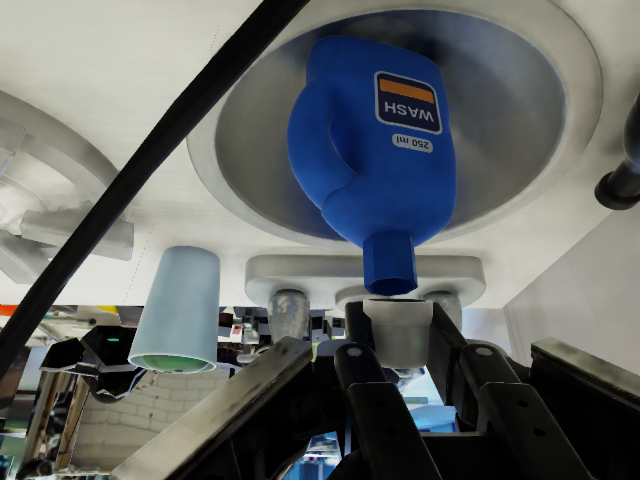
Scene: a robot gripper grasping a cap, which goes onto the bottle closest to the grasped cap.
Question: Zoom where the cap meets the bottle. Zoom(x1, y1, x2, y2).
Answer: zoom(340, 240, 470, 370)
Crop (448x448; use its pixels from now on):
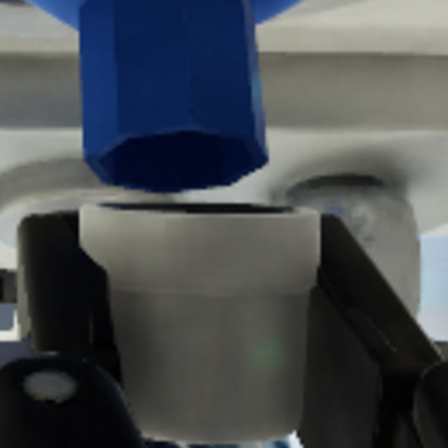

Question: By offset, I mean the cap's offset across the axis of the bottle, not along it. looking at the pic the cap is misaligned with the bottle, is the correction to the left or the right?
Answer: to the left

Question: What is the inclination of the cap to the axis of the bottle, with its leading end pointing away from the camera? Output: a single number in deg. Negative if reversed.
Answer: -23

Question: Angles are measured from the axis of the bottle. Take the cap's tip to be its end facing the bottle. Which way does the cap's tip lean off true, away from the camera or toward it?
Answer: Toward

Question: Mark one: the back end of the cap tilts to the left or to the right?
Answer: left

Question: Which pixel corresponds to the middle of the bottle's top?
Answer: [176, 162]

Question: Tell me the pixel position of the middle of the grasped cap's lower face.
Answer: [198, 207]

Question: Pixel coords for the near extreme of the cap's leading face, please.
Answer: [195, 214]

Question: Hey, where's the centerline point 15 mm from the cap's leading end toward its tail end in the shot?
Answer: [198, 349]

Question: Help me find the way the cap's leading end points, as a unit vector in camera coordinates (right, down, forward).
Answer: [0.01, -1.00, 0.08]

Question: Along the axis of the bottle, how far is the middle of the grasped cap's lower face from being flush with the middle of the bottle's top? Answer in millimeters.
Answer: 5.3 mm

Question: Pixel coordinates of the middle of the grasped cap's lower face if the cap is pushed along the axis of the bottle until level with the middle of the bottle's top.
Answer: [194, 161]

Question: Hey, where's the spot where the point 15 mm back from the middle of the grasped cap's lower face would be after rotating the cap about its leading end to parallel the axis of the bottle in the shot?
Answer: [209, 345]

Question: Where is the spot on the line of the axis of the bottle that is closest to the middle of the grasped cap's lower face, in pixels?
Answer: [179, 207]
